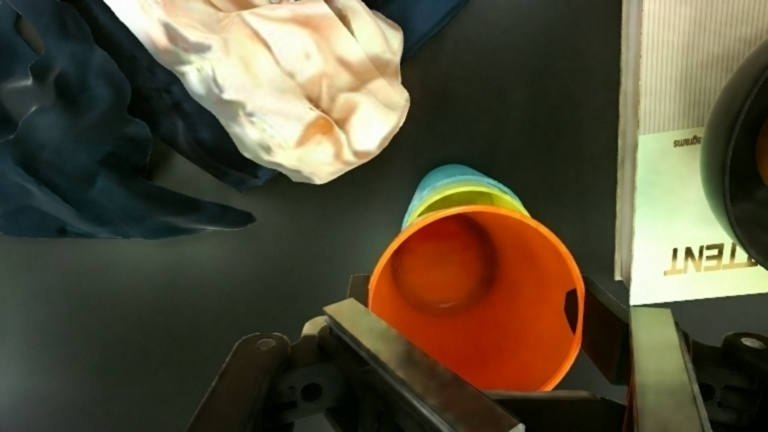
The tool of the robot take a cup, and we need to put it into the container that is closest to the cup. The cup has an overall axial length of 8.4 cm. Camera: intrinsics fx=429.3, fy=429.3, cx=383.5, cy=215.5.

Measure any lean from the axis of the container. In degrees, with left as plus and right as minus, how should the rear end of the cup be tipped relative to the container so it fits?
+6°
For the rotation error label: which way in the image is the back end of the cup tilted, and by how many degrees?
Right, 6°
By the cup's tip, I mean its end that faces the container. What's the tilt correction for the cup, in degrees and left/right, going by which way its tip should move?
6° right
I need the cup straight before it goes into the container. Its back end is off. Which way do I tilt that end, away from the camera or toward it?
Away from the camera.
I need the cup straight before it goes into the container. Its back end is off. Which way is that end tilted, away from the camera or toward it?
Toward the camera.
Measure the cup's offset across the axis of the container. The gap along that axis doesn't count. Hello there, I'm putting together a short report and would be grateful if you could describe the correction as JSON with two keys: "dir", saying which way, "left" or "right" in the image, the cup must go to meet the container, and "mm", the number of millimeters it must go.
{"dir": "right", "mm": 15.0}
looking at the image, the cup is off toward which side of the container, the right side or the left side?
the left side
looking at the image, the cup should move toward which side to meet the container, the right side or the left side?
the right side
